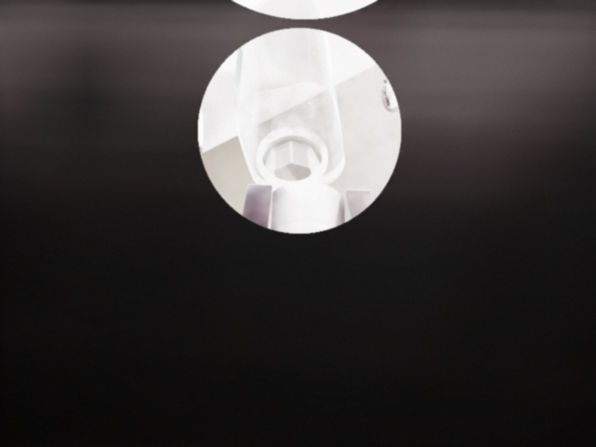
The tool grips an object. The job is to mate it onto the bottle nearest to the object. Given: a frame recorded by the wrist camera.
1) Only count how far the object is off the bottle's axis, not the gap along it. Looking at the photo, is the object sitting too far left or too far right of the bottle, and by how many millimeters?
Too far right, 3.7 mm

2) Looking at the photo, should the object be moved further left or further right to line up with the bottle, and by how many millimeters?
Further left, 3.7 mm

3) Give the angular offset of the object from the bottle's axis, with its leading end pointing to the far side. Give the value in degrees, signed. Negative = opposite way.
-16

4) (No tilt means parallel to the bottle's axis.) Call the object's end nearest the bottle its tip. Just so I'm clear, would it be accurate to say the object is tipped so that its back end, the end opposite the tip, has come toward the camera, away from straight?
No

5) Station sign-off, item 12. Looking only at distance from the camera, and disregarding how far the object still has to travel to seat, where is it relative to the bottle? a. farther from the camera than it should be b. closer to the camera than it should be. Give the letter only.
b

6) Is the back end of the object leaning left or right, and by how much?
Left, 3°

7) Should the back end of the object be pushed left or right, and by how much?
Right, 3°

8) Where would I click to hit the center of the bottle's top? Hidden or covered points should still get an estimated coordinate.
(293, 182)

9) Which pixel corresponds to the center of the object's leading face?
(306, 205)

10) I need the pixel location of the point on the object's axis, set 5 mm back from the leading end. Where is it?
(305, 219)

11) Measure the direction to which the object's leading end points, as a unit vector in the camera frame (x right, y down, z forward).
[0.01, -0.82, 0.57]

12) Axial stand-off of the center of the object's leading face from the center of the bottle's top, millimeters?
19.8 mm

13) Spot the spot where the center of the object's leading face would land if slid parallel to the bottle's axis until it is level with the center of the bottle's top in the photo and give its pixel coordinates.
(303, 167)
